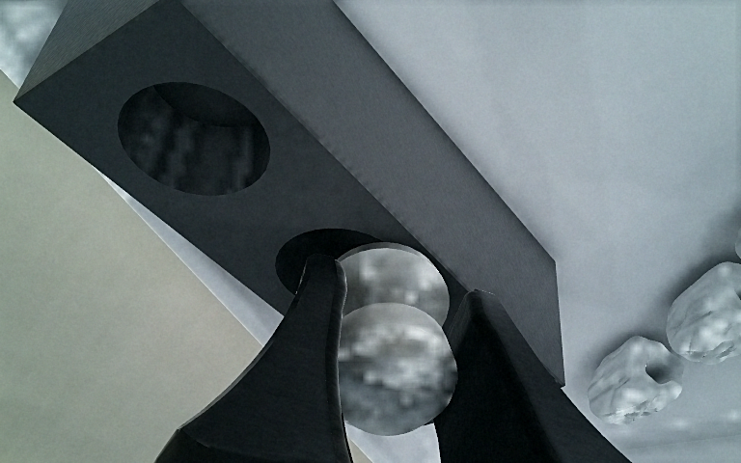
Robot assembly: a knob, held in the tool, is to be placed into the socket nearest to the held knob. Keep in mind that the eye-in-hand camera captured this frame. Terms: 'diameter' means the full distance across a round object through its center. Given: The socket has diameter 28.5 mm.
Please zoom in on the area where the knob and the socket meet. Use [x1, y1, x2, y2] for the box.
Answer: [240, 53, 650, 463]
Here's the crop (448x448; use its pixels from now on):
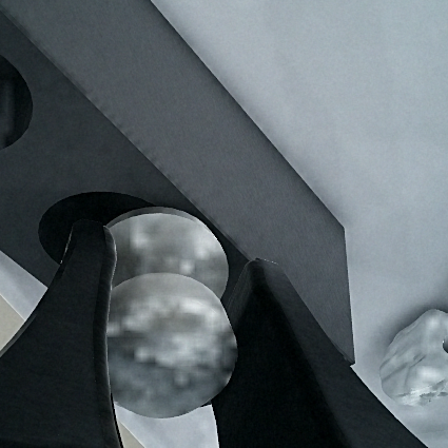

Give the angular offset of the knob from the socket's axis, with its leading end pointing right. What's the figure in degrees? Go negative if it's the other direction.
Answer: -5

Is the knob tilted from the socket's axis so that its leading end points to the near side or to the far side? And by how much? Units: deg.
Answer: 19° to the far side
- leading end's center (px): (154,263)
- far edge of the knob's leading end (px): (149,317)
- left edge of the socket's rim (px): (37,231)
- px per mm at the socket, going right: 5.0
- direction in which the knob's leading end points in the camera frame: [-0.03, -0.51, 0.86]
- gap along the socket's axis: 5.0 mm
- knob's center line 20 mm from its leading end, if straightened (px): (146,351)
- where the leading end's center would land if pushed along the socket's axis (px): (156,243)
